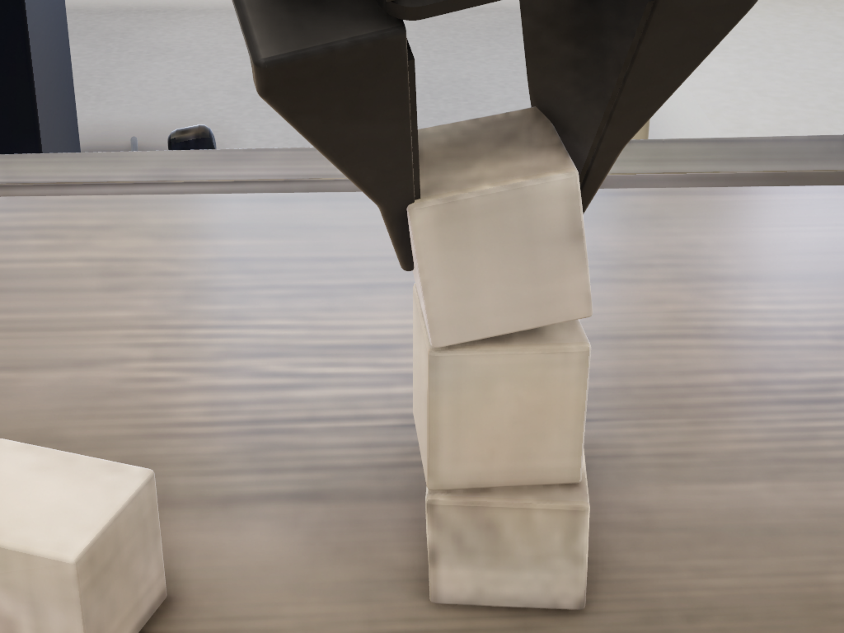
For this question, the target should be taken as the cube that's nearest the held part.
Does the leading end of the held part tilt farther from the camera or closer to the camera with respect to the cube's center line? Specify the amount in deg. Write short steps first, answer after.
If it were straight, the held part would be seen about 64° from end-on
It's seen about 59° from end-on
Its top leans 64 - 59 = 5° closer to the camera, so its leading end points farther from the camera
So: Farther, 5 degrees

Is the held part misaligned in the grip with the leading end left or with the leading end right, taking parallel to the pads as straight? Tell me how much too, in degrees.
0 degrees

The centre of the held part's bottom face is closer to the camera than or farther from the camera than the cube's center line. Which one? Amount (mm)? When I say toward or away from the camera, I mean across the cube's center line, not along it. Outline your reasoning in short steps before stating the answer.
Leading end at (499, 292), cube at (498, 310)
Gap along the axis ≈ 3.9 mm
Pushed straight on, it lands at (498, 311)
Its miss has a component of 1.3 px closer to the camera
Scale that way ≈ 2.45 px/mm
Offset = 1.3 / 2.45 = 0.5 mm
So: Closer, 0.5 mm

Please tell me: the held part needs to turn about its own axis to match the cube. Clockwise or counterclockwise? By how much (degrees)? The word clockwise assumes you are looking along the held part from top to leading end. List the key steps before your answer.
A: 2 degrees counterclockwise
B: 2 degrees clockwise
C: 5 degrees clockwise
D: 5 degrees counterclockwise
Across its leading end, its midline runs from (421, 307) to (577, 277)
Matched to the cube, that would run from (421, 306) to (577, 278)
So it's rolled about 2° counterclockwise
So: B
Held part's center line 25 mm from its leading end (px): (482, 170)
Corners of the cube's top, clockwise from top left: (412, 278), (563, 273), (593, 345), (427, 351)
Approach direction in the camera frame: [-0.01, 0.89, 0.46]
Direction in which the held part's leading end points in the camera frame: [0.14, 0.84, 0.52]
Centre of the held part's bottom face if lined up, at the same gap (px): (499, 291)
